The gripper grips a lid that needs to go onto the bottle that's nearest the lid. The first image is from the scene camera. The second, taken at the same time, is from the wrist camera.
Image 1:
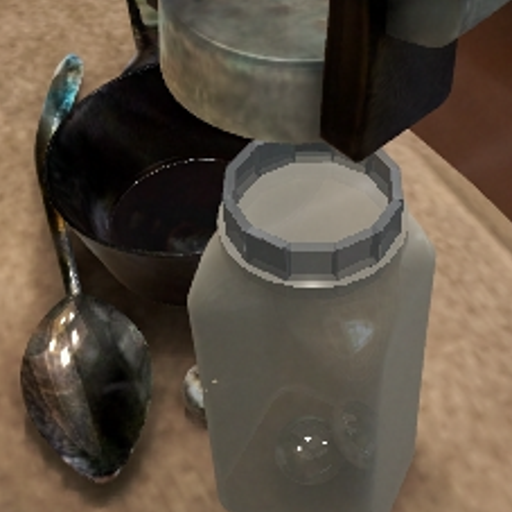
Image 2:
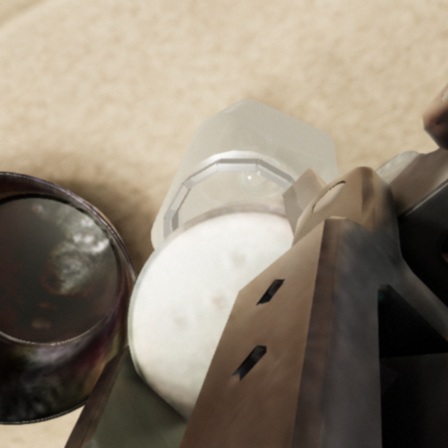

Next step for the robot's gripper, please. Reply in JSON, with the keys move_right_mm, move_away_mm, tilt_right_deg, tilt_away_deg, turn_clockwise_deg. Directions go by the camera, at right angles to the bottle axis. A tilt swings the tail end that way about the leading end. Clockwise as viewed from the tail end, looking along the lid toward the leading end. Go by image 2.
{"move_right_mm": -7.1, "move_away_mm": -2.6, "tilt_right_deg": 1, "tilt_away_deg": 5, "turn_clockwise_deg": 0}
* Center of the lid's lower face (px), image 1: (283, 66)
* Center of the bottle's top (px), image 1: (312, 183)
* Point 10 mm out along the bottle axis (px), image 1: (311, 144)
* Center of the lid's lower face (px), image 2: (255, 303)
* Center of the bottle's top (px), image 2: (237, 236)
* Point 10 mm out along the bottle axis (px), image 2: (233, 248)
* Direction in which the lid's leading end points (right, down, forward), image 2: [-0.04, -0.08, 1.00]
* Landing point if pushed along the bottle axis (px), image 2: (264, 254)
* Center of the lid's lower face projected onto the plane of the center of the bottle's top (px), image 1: (288, 206)
